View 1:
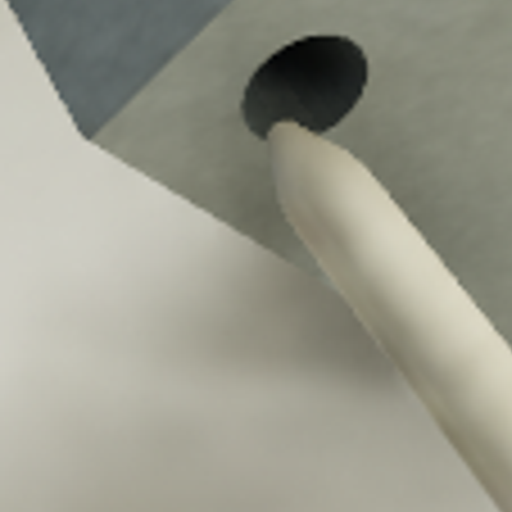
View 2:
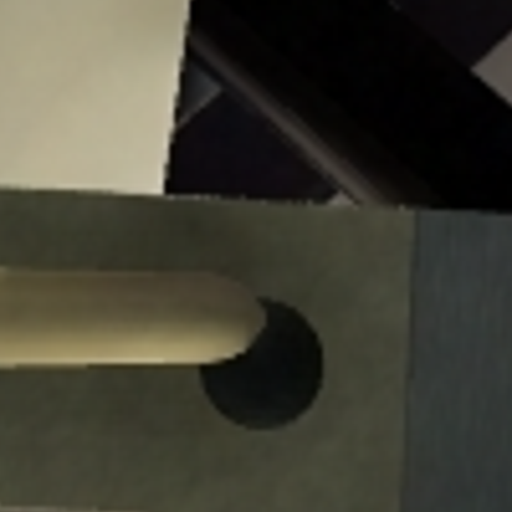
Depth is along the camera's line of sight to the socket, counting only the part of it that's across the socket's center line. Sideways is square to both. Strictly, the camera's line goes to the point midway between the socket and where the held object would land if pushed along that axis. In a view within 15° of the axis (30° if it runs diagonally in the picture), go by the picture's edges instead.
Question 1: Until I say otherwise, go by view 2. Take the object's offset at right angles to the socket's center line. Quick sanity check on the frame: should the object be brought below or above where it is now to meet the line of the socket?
Below
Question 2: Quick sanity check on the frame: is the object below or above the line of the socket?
Above
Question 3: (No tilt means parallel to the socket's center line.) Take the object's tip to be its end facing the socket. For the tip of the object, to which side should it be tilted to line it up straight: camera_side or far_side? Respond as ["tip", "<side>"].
["tip", "far_side"]
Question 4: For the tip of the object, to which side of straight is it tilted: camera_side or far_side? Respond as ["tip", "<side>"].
["tip", "camera_side"]
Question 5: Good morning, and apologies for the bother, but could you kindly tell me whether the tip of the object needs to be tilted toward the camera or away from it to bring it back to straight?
Away
